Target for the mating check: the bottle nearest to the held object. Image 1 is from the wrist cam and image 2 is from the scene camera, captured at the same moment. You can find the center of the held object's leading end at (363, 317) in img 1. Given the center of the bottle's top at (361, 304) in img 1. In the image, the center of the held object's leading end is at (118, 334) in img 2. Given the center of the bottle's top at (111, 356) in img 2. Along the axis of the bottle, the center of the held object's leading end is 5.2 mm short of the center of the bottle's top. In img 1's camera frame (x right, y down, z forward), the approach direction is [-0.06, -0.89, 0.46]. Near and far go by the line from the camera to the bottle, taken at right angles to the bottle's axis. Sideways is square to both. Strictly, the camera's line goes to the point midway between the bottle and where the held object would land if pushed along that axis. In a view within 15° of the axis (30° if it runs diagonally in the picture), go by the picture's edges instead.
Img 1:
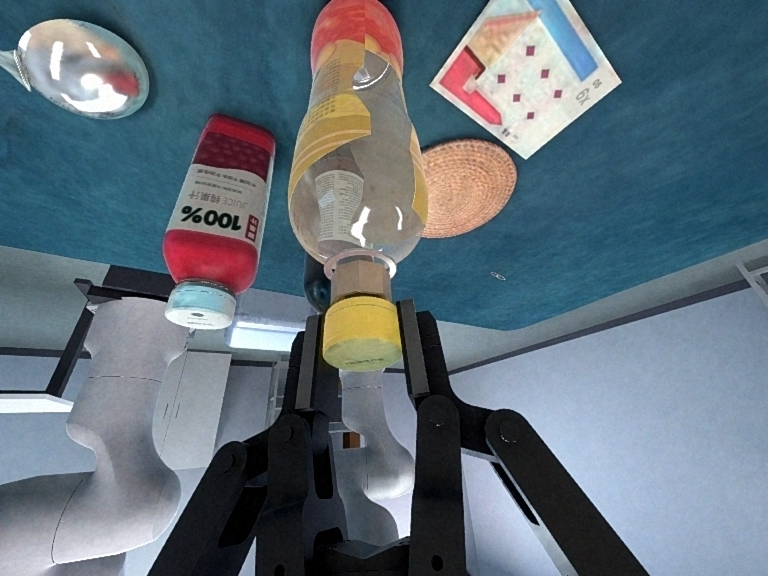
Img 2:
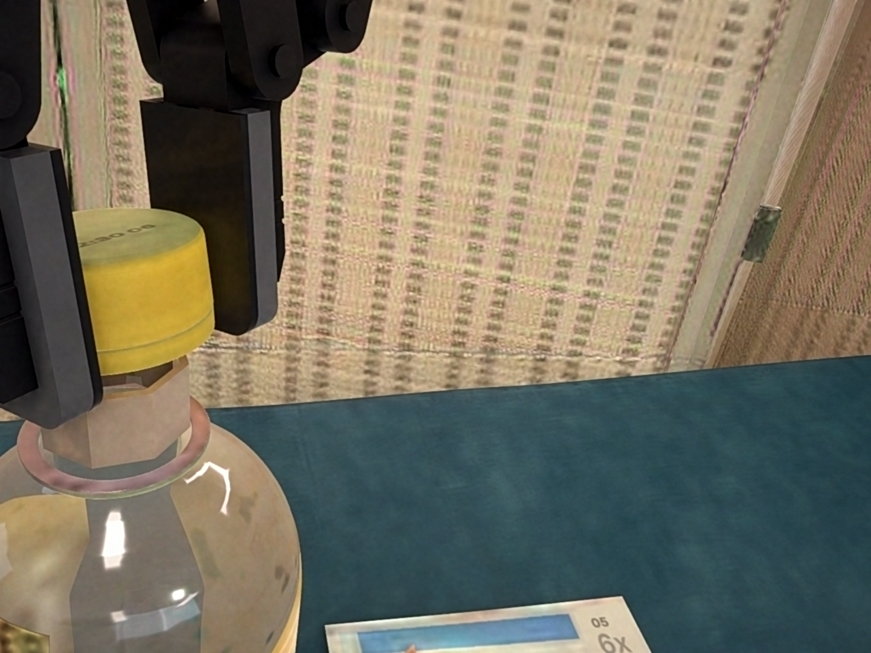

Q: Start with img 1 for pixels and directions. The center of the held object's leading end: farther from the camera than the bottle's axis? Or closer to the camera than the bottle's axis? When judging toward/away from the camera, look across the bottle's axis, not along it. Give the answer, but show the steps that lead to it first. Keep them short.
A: Img 1: leading end at (363, 317), bottle at (361, 304)
Img 2: leading end at (118, 334), bottle at (111, 356)
Let g be the gap along the axis, d the offset away from img 1's camera, and s the offset to the right in img 1
s ≈ 0.6 mm
In img 1 it looks 5.5 mm out along the axis: 0.91 g + 0.41 d = 5.5
In img 2 it looks 3.6 mm out along the axis: 0.83 g - 0.51 d + 0.22 s = 3.6
Solving: g = 5.3 mm, d = 1.8 mm
Answer: farther
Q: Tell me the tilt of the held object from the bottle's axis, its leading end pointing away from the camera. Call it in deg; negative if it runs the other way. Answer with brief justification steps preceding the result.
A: If it were straight, the held object would be seen about 68° from end-on
It's seen about 58° from end-on
Its rear end leans 68 - 58 = 10° closer to the camera, so its leading end points farther from the camera
Answer: 10
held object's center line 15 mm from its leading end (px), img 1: (363, 351)
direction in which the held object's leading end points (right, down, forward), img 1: [-0.06, -0.79, 0.61]
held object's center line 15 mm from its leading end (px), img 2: (104, 245)
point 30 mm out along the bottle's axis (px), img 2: (98, 187)
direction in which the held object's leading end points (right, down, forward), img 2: [-0.02, 0.91, 0.40]
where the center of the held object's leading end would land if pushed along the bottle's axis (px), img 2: (120, 360)
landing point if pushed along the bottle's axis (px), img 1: (362, 306)
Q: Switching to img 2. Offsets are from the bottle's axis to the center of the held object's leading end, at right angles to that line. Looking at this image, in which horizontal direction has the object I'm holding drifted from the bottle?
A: To the right.
